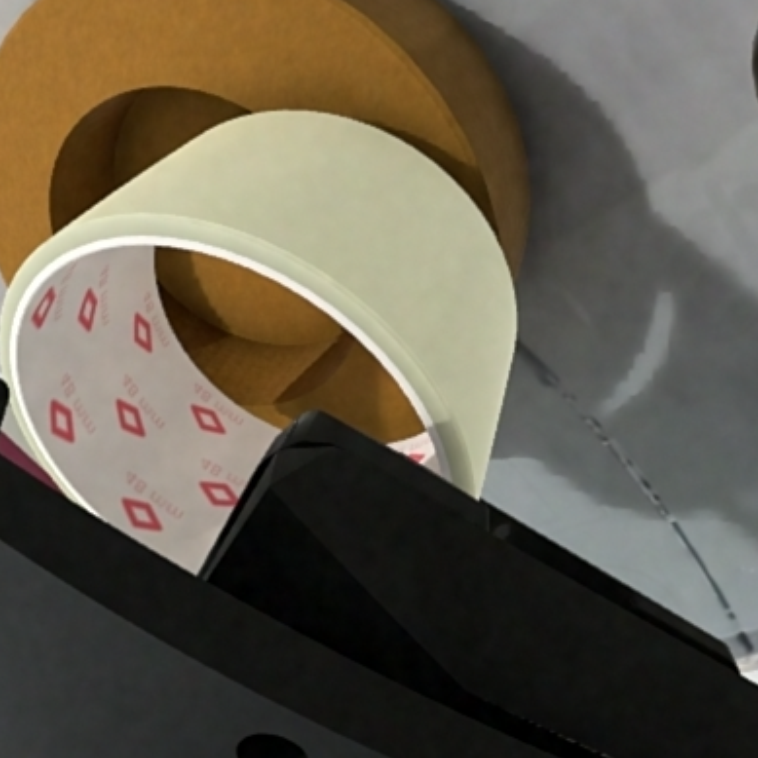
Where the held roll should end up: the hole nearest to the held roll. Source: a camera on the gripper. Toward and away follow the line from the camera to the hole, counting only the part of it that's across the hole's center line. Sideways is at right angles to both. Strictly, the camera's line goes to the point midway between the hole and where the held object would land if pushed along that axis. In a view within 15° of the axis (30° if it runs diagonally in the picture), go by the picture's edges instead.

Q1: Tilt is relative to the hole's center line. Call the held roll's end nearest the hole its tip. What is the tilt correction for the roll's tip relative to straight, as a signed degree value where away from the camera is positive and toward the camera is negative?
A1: -3°

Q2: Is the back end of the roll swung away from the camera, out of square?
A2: No

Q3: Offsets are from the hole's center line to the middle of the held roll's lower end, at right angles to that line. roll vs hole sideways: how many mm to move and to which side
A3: 27 mm, left

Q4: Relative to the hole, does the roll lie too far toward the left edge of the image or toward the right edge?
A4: It lies too far toward the right edge.

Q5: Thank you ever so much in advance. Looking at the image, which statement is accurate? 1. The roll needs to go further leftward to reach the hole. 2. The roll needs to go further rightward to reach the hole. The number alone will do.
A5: 1
